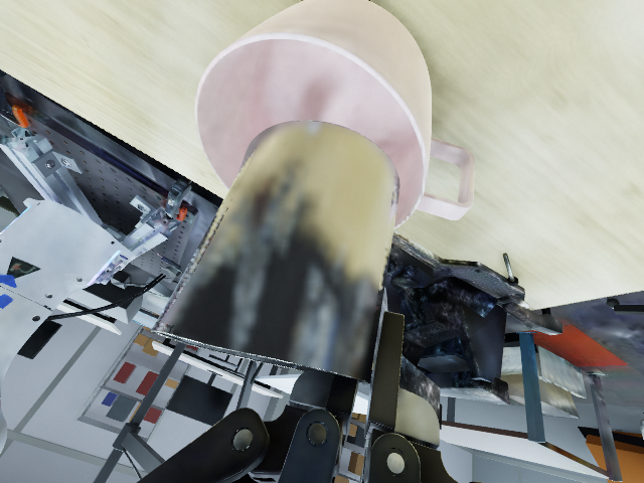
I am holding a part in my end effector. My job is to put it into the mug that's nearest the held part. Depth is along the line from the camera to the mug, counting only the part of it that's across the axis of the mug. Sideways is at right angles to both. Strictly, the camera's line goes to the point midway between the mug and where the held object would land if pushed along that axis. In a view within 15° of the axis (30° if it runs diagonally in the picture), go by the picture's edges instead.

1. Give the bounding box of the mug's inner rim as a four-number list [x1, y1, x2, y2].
[198, 38, 423, 242]

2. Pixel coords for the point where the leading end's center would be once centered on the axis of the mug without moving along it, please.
(297, 183)

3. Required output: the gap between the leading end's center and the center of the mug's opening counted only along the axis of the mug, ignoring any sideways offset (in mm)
9.7 mm

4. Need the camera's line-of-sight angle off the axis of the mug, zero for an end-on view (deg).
45°

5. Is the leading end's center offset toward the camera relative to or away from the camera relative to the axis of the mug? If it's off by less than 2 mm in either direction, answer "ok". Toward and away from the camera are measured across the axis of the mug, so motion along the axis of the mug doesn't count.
toward

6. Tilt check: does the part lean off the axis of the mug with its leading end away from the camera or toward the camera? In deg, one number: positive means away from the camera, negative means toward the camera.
-5

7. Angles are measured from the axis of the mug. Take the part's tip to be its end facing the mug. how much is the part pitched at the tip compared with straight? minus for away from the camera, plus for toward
+5°

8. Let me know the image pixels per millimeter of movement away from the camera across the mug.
1.3

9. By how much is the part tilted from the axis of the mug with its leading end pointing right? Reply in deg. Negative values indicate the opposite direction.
-9

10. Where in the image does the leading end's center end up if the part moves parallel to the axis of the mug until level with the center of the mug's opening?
(327, 169)

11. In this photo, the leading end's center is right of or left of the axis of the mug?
right

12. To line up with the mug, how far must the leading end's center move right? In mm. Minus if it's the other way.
-10.4

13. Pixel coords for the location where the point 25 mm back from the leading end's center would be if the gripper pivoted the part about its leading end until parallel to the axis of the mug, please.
(304, 218)

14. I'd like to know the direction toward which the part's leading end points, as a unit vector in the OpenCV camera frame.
[0.19, -0.88, 0.44]

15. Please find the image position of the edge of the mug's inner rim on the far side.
(278, 227)

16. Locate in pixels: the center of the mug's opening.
(303, 171)

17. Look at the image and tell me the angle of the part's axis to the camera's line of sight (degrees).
52°

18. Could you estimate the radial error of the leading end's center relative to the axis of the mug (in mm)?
14.0 mm
